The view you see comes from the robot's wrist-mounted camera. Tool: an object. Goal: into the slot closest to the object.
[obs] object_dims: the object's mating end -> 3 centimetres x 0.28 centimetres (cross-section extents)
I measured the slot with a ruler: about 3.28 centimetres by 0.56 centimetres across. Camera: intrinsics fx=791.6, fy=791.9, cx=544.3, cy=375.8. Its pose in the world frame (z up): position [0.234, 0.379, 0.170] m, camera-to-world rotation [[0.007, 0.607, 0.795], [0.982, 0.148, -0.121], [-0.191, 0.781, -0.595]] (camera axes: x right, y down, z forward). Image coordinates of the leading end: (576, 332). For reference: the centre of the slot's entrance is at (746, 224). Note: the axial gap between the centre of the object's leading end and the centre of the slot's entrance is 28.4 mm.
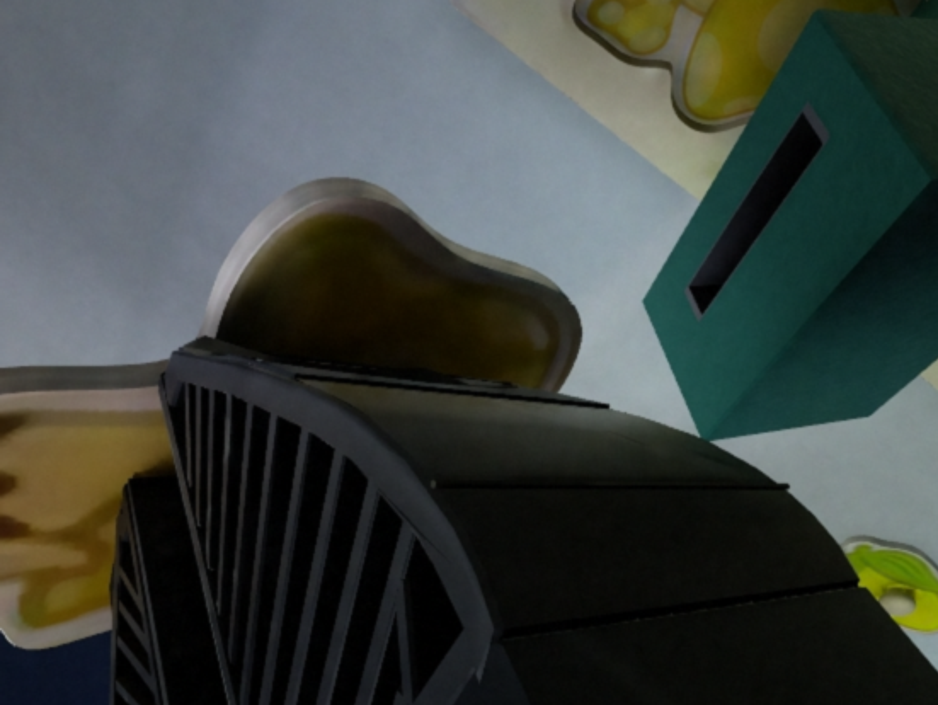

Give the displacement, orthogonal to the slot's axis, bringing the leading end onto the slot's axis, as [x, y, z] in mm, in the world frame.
[-4.5, -5.1, -11.4]
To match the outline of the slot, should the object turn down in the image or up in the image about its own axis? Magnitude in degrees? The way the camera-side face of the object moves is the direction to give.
down, 12 deg
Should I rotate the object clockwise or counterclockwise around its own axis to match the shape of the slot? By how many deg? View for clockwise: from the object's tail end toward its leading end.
clockwise, 12 deg
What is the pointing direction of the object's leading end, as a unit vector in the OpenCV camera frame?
[0.86, -0.35, 0.37]
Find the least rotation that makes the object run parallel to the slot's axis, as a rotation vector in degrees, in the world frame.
[12, -7, -6]
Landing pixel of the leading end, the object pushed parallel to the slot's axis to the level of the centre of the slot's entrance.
(776, 315)
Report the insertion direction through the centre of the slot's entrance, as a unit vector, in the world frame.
[0.24, 0.84, -0.48]
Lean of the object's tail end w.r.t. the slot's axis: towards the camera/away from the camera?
towards
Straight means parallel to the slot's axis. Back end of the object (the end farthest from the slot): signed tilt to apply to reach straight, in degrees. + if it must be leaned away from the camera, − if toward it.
3°
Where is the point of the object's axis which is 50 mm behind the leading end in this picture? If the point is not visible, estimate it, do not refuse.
(115, 511)
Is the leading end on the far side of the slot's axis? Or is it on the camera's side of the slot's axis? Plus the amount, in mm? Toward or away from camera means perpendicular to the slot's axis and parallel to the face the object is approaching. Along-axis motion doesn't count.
camera's side, 5.7 mm
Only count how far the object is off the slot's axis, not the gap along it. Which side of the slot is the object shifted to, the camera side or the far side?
The camera side, 5.7 mm.
